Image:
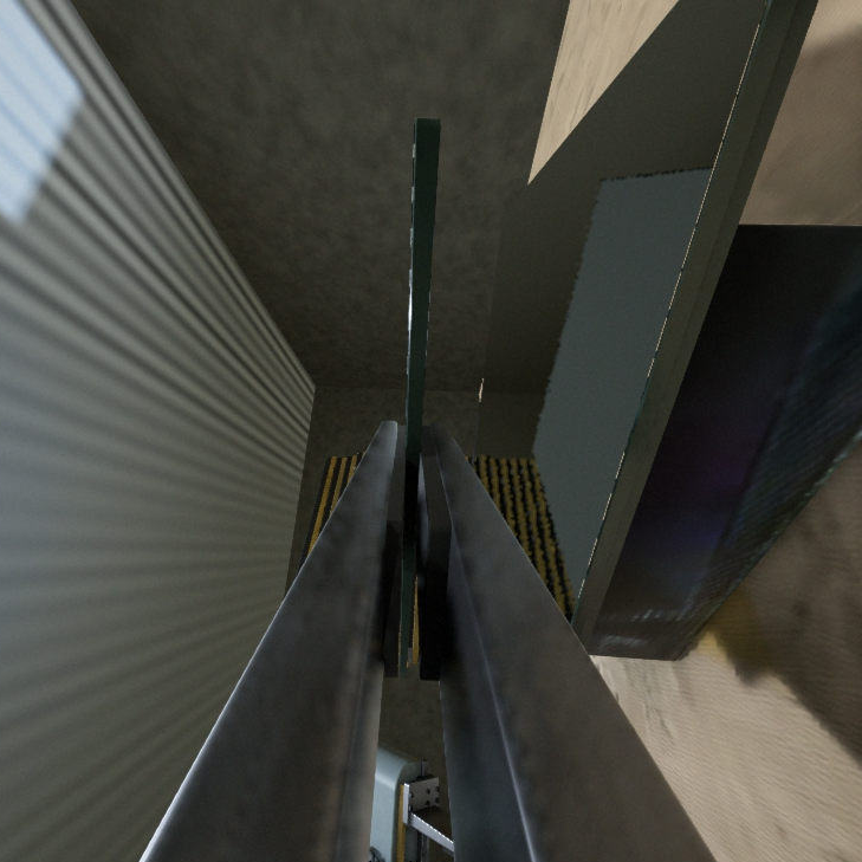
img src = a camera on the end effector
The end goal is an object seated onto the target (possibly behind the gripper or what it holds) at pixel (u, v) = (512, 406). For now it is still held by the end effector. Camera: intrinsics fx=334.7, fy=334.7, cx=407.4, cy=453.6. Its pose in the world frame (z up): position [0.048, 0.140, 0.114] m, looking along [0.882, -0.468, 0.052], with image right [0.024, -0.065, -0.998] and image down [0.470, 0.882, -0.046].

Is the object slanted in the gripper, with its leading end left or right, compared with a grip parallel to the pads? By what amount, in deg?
Can't tell exactly from this view: somewhere between 71 deg right and 112 deg right. I'd look again from closer, or from another side.
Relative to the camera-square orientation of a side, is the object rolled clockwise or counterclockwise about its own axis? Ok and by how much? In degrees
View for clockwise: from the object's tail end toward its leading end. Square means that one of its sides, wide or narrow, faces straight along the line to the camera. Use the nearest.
clockwise, 29 deg
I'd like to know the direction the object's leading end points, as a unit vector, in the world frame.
[0.04, -0.04, -1.00]
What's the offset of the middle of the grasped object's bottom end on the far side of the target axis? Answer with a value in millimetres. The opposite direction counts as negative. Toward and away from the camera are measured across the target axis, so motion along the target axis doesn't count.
10
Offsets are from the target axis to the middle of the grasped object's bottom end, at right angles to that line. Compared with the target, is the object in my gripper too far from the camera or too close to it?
It's too far from the camera.
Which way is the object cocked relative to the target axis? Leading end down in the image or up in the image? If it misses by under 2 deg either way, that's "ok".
ok
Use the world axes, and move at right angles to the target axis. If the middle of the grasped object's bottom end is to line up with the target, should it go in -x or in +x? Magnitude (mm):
-x, 9 mm
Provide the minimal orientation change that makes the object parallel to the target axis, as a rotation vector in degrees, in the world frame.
[2, 3, 0]
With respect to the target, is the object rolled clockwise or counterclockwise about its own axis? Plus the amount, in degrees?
clockwise, 13 deg
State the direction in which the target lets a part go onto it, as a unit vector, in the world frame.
[0.00, 0.00, -1.00]
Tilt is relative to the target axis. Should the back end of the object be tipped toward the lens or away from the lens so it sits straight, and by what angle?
Away from the lens, 3°
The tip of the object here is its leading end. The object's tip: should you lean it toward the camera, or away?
toward
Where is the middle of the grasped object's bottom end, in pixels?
(413, 403)
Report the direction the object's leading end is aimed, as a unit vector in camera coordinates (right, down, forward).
[1.00, 0.03, 0.01]
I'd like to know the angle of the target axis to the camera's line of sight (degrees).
76 deg
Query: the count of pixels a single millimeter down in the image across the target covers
2.5
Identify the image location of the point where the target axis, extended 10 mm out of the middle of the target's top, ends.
(487, 405)
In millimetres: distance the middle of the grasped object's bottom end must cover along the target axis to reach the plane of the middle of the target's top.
41 mm
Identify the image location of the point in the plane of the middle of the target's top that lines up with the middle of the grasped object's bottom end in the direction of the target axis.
(506, 407)
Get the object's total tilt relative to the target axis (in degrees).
3 deg
